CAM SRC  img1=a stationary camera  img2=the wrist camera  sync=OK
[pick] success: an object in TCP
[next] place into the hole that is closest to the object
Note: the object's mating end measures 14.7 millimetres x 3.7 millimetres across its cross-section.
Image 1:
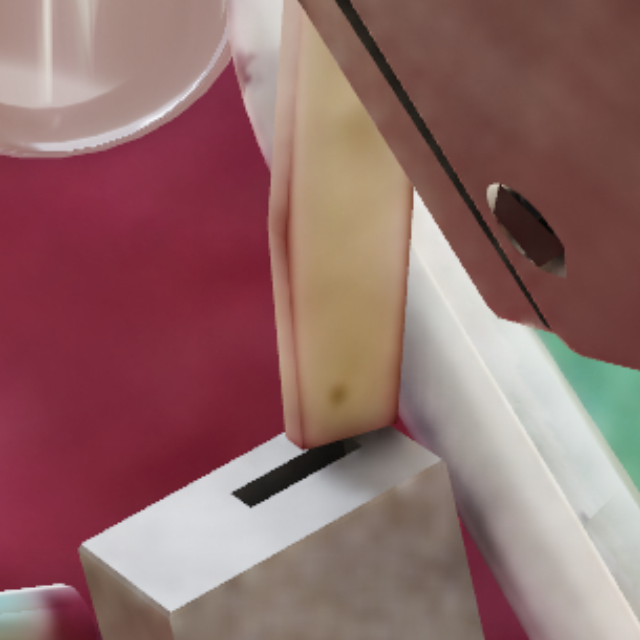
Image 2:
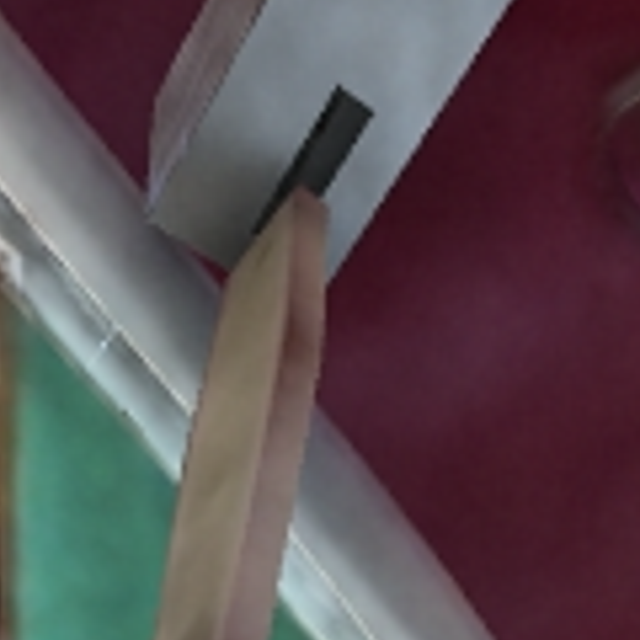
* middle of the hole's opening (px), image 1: [296, 469]
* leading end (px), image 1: [341, 432]
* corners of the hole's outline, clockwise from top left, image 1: [229, 493], [340, 432], [362, 446], [251, 508]
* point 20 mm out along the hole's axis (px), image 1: [261, 322]
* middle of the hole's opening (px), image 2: [311, 173]
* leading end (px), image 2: [276, 241]
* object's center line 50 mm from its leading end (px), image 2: [214, 593]
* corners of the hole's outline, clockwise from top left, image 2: [337, 84], [375, 112], [286, 255], [250, 231]
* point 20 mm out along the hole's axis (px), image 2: [323, 250]
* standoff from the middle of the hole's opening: 1.3 mm
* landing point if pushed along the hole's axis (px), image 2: [276, 236]
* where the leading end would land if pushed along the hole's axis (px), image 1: [343, 441]
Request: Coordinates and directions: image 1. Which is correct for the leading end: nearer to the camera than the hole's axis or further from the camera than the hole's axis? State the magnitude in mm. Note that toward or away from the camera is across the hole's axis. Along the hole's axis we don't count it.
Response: further, 3.3 mm
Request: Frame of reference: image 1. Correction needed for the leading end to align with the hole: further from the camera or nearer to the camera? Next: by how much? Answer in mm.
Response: nearer, 3.3 mm
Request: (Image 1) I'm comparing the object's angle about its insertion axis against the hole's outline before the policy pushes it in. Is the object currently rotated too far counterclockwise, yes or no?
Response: No.
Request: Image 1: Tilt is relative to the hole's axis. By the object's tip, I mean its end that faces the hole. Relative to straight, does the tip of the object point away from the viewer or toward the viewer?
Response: toward
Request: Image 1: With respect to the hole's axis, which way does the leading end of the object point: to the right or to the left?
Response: left
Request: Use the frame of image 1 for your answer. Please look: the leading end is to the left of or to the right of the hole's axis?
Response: right
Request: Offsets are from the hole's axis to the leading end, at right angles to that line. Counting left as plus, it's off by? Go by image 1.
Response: -5.9 mm
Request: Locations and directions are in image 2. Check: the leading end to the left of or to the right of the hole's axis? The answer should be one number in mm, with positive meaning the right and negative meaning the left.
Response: -4.2
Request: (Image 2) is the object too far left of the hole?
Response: yes
